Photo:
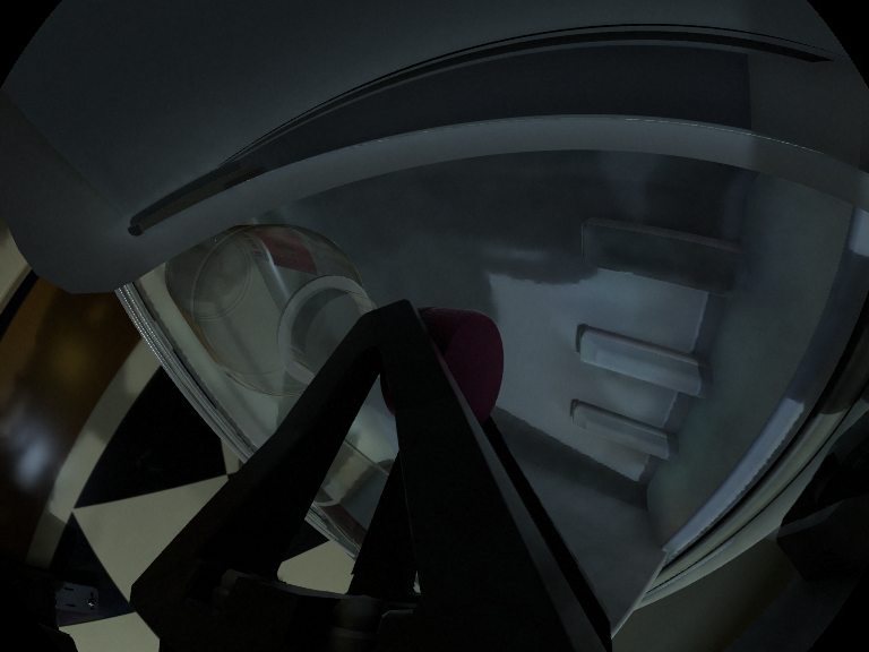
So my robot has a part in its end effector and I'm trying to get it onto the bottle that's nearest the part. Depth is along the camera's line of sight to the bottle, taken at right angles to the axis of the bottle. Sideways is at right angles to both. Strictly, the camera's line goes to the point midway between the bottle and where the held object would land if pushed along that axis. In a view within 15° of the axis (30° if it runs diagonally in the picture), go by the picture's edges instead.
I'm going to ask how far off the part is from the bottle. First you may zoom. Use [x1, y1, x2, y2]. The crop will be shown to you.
[250, 230, 490, 470]
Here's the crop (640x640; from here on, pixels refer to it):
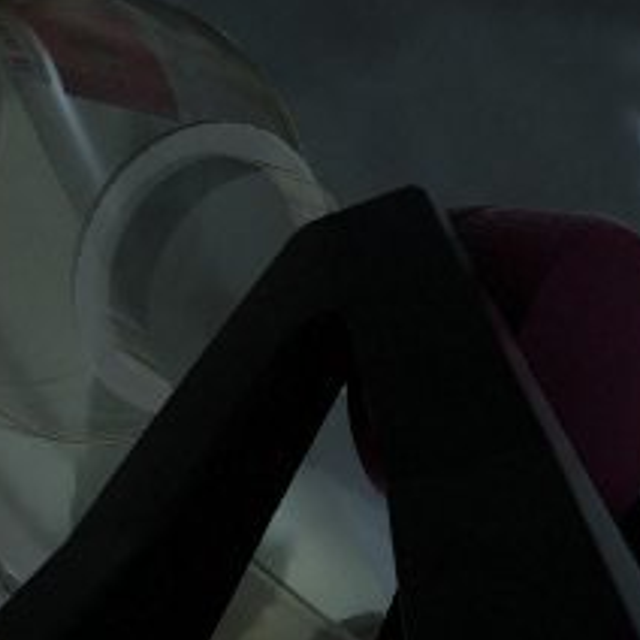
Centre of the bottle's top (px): (262, 298)
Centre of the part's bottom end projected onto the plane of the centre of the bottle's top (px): (356, 318)
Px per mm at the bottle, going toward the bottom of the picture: 10.3
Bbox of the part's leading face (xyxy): [342, 203, 550, 519]
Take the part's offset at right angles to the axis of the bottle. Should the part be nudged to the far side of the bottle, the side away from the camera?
No
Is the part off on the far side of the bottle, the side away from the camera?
Yes
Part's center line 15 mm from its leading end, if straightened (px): (586, 417)
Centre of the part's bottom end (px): (460, 364)
